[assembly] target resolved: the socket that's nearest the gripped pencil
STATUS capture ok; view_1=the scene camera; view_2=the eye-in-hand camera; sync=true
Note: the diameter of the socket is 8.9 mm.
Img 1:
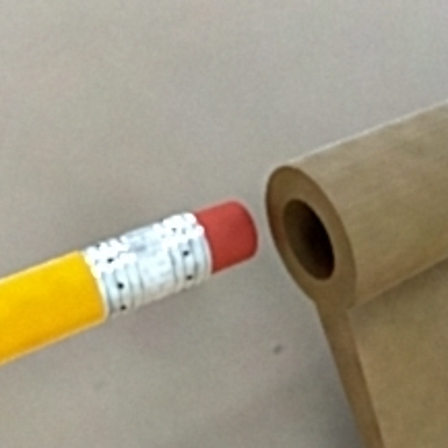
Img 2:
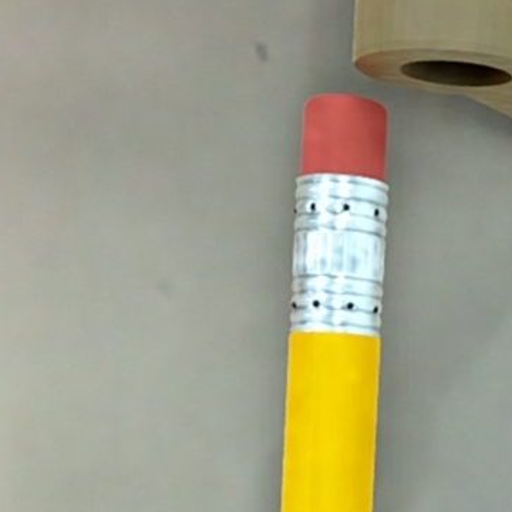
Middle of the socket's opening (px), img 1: (308, 240)
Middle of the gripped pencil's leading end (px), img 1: (243, 228)
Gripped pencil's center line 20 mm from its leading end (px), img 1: (74, 292)
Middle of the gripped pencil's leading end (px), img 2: (346, 103)
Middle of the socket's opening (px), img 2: (455, 74)
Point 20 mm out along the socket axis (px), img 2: (439, 333)
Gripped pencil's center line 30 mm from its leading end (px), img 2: (328, 480)
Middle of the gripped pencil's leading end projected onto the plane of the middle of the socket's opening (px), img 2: (348, 71)
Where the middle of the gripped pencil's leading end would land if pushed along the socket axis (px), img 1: (262, 219)
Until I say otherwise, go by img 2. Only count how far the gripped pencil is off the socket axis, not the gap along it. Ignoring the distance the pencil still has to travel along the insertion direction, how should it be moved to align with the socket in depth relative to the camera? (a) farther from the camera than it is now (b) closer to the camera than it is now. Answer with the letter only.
b
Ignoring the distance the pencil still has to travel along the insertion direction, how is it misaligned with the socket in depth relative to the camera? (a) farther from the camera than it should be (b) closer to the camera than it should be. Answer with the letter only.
a
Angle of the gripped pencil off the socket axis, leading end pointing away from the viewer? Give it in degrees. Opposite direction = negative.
5
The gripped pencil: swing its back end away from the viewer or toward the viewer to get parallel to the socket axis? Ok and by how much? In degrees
Away, 5°
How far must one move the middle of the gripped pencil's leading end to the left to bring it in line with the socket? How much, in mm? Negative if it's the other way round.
-8
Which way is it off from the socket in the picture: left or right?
Left
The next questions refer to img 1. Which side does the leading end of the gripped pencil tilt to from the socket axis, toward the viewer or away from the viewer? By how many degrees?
Away, 4°
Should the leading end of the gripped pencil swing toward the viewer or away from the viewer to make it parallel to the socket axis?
Toward
